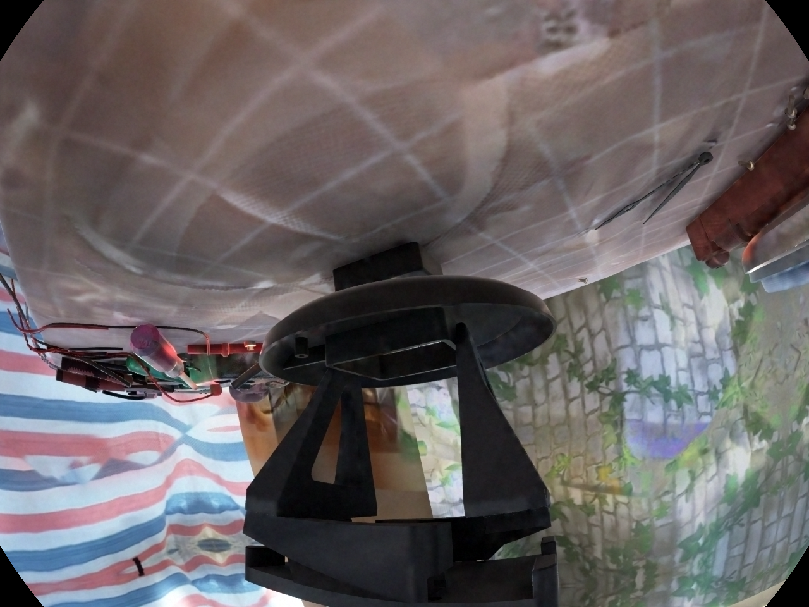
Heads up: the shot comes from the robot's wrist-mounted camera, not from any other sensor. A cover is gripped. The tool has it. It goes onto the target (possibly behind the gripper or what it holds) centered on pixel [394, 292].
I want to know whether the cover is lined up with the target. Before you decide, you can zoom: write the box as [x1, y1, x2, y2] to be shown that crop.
[140, 30, 600, 490]
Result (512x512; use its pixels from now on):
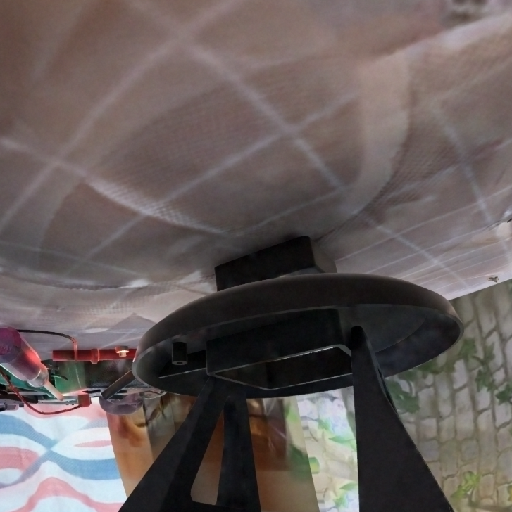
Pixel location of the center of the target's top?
x=283, y=291
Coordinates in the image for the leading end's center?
x=291, y=340
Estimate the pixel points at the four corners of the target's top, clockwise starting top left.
x=213, y=296, x=313, y=264, x=343, y=288, x=261, y=311
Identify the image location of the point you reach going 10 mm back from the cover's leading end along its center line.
x=294, y=363
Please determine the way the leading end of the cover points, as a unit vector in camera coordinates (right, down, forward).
[-0.12, -0.91, 0.39]
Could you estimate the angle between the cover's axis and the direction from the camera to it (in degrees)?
73
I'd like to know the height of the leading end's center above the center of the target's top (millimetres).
24.5
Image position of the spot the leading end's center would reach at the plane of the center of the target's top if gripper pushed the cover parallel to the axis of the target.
x=280, y=283
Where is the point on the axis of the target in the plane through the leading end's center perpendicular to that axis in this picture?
x=293, y=343
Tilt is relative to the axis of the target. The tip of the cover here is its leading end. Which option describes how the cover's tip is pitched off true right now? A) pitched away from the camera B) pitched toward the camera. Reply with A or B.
A
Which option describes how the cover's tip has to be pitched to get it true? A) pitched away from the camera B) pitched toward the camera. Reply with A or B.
B
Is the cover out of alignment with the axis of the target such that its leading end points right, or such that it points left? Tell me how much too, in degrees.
4° right
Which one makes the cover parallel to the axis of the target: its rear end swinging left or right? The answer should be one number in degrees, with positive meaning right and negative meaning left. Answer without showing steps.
4
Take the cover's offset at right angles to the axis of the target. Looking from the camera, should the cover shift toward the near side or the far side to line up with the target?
Far side
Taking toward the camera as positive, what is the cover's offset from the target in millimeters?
13.2 mm
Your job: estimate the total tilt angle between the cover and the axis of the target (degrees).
10
